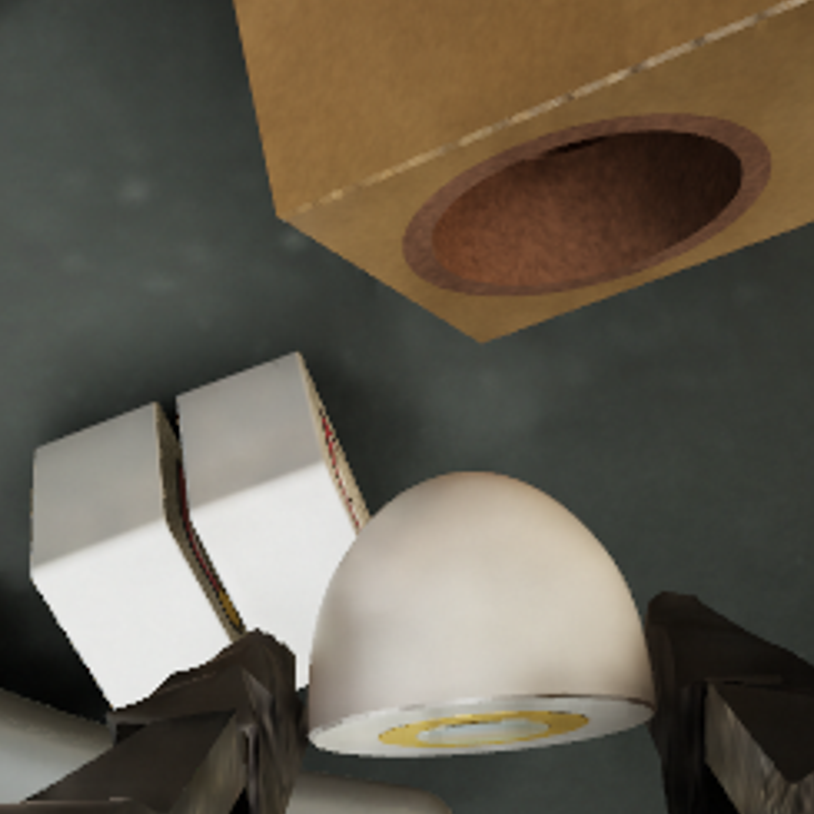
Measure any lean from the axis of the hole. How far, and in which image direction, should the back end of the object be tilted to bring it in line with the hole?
7.2° to the right

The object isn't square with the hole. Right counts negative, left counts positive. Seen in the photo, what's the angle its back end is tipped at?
7.2°

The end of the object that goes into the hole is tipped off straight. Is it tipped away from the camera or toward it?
away

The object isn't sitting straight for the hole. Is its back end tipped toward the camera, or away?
Toward

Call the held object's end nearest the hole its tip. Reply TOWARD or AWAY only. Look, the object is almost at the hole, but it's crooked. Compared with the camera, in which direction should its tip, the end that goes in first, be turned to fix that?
TOWARD

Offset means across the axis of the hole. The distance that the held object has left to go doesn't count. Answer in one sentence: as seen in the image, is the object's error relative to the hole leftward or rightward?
Its error is leftward.
